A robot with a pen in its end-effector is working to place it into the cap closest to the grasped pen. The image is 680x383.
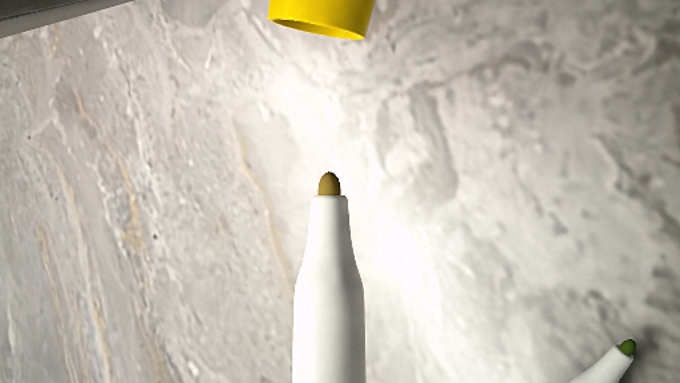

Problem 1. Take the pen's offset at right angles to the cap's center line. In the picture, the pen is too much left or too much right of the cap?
Too much right
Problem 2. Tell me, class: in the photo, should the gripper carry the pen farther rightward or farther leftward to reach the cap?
It should carry it farther leftward.
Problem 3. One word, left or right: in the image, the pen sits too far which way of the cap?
right
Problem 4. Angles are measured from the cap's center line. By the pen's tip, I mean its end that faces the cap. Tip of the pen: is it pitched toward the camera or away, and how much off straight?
Away, 4.7°
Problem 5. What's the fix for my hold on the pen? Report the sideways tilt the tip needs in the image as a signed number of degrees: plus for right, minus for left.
11.0°
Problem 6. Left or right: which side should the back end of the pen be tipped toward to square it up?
Left
